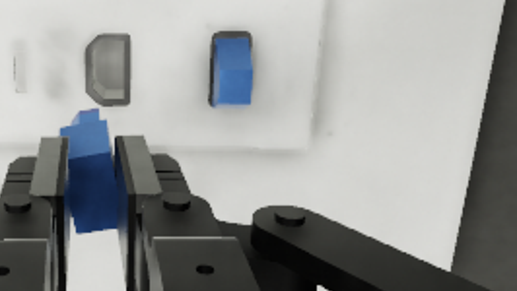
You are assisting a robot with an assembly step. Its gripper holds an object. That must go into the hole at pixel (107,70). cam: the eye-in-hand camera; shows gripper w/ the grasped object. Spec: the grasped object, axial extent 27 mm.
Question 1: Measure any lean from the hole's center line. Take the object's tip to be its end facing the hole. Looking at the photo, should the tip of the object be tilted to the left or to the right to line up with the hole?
To the right.
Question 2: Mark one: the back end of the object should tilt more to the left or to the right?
left
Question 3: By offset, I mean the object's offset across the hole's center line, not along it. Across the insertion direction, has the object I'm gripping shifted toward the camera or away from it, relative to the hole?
It has shifted away from the camera.
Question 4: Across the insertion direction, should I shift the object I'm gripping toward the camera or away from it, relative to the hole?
I should shift it toward the camera.
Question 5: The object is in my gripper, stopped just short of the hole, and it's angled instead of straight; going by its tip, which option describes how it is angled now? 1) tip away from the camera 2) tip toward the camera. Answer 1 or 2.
2
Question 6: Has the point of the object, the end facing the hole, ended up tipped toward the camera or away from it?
Toward the camera
